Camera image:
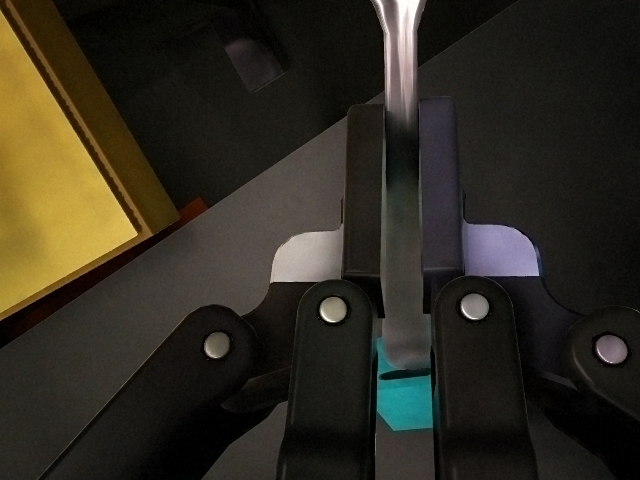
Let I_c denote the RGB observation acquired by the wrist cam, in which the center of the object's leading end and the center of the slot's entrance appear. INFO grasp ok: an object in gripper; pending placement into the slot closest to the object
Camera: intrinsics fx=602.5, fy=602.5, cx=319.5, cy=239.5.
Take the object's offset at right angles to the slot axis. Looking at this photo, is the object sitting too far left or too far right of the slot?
It's sitting too far right.
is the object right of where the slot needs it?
yes
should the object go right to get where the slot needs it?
no
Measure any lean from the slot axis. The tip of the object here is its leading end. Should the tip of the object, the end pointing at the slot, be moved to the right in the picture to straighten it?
Yes
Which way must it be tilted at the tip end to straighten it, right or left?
right
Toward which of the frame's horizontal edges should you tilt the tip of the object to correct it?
Toward the top edge
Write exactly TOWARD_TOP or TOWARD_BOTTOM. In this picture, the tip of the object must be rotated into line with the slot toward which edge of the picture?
TOWARD_TOP
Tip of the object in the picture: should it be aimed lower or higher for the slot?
higher
